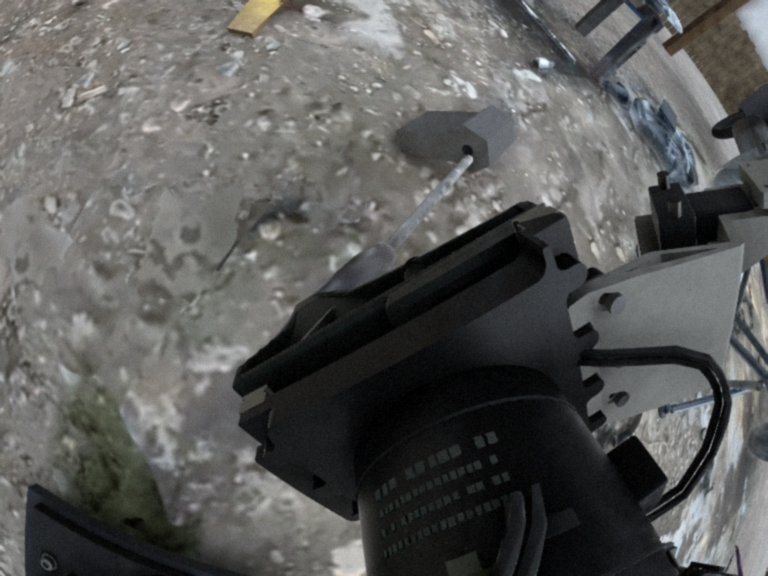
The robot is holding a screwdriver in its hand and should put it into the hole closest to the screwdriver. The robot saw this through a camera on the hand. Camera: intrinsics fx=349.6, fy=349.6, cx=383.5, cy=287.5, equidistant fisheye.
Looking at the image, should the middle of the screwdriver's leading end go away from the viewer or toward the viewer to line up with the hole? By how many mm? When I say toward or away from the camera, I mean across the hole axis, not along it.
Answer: Toward, 2 mm
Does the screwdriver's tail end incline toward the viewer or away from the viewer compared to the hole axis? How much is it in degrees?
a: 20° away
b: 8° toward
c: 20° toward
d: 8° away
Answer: b
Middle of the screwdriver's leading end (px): (468, 159)
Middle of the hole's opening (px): (467, 150)
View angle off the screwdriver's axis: 33°
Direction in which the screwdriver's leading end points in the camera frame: [0.54, -0.66, 0.53]
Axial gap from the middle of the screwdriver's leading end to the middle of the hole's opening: 4 mm
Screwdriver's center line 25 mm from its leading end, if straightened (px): (454, 171)
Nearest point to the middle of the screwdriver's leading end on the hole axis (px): (465, 152)
